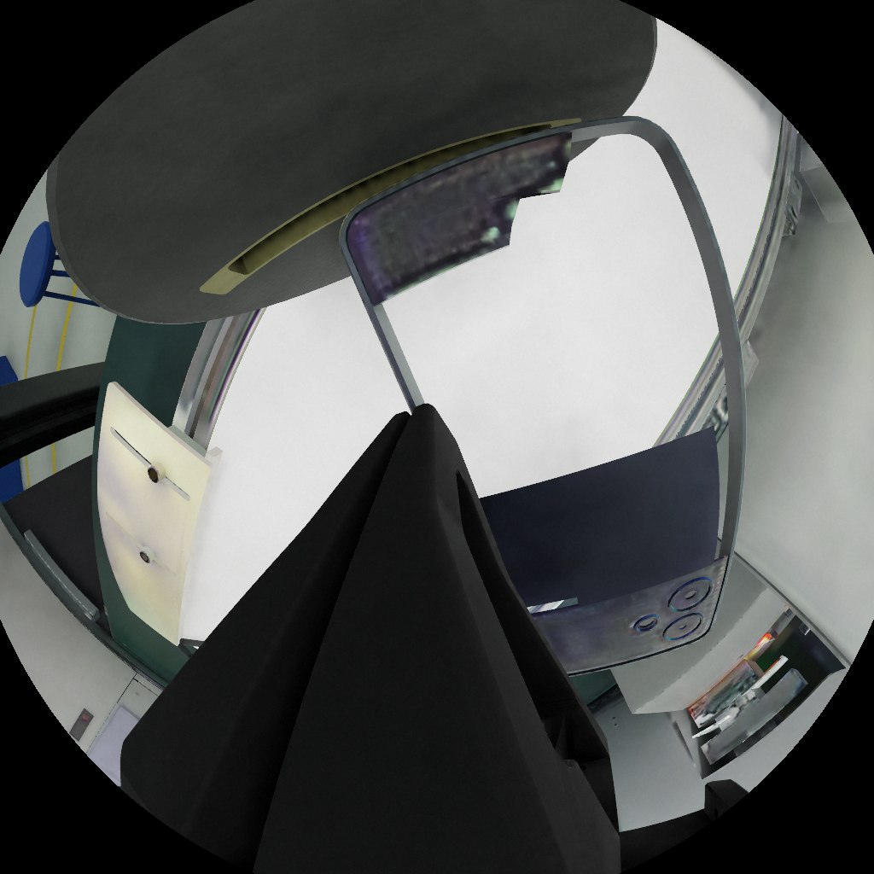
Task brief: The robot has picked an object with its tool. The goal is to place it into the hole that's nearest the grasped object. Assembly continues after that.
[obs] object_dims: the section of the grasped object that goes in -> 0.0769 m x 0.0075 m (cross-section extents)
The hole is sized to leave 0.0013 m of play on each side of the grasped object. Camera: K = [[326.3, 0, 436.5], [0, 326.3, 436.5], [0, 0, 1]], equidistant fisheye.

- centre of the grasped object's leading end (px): x=496, y=147
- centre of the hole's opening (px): x=389, y=181
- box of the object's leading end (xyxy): [345, 112, 641, 217]
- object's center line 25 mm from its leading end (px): x=547, y=251
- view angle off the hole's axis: 62.0°
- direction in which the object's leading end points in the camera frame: [-0.38, -0.88, -0.27]
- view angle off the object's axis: 63.1°
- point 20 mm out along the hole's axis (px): x=429, y=254
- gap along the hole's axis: 4 mm
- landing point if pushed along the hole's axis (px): x=486, y=132

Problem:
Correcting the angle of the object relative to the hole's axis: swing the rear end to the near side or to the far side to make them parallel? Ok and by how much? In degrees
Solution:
1.3° to the far side

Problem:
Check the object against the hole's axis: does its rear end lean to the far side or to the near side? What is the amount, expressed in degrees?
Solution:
1.3° to the near side

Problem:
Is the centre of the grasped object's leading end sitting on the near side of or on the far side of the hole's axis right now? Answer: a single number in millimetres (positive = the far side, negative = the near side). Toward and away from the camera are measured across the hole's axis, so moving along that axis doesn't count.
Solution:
0

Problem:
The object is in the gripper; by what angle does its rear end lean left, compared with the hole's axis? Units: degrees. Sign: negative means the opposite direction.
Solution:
+3.2

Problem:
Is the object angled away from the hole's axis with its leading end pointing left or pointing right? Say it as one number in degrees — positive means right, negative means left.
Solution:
+3.2

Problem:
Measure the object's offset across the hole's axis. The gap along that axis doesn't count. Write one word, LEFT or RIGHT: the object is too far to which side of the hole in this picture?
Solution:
RIGHT

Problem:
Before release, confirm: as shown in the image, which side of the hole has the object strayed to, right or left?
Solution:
Right

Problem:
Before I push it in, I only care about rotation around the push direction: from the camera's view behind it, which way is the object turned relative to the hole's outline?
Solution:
Counterclockwise
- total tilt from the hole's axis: 3.4°
